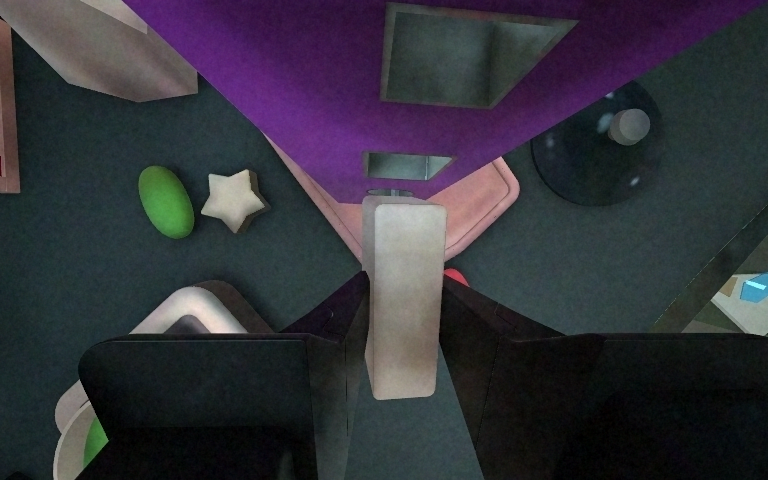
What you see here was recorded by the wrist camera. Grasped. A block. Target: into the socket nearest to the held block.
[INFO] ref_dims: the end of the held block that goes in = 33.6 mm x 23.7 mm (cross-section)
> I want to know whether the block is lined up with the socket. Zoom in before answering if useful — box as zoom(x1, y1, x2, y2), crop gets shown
zoom(250, 30, 700, 480)
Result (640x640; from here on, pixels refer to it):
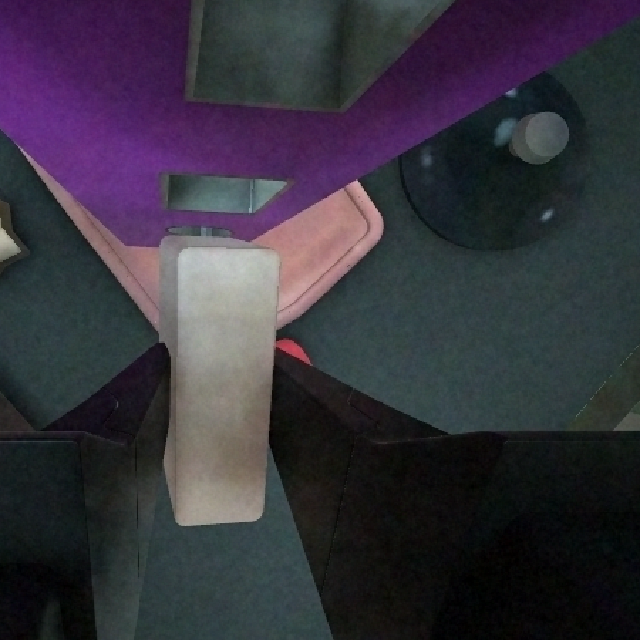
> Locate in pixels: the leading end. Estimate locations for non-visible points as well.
(213, 239)
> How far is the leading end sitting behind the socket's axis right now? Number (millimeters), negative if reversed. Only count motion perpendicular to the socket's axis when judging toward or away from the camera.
-2
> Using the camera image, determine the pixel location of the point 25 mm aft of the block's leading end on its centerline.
(209, 333)
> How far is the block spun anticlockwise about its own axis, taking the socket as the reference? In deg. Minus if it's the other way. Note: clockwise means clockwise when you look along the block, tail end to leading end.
-9
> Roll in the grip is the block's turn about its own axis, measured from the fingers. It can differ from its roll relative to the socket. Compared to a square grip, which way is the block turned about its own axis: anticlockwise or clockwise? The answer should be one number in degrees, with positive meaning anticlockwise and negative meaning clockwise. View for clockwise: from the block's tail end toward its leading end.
-9
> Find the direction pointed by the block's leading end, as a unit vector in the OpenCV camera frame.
[0.03, -0.97, -0.24]
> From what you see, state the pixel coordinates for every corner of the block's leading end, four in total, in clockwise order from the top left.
(160, 234), (235, 234), (282, 247), (179, 246)
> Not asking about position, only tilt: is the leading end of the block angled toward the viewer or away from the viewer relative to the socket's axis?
toward
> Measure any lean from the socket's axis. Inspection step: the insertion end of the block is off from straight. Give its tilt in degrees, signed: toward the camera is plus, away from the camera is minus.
12°
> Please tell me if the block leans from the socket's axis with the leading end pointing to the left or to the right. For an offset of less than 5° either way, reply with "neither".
neither
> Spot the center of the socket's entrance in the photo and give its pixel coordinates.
(217, 197)
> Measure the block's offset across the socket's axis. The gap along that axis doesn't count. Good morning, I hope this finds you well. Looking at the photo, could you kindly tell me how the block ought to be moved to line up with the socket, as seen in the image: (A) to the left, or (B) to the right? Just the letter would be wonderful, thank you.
B
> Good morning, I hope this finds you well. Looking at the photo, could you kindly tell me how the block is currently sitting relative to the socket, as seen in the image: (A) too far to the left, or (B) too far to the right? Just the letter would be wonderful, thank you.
A
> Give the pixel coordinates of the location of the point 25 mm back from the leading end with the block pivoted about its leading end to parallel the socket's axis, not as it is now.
(207, 338)
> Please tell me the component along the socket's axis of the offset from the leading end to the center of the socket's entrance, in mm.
11
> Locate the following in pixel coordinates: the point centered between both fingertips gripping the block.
(205, 360)
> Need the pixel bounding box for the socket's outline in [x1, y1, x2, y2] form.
[165, 173, 289, 214]
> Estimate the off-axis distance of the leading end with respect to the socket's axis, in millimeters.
2
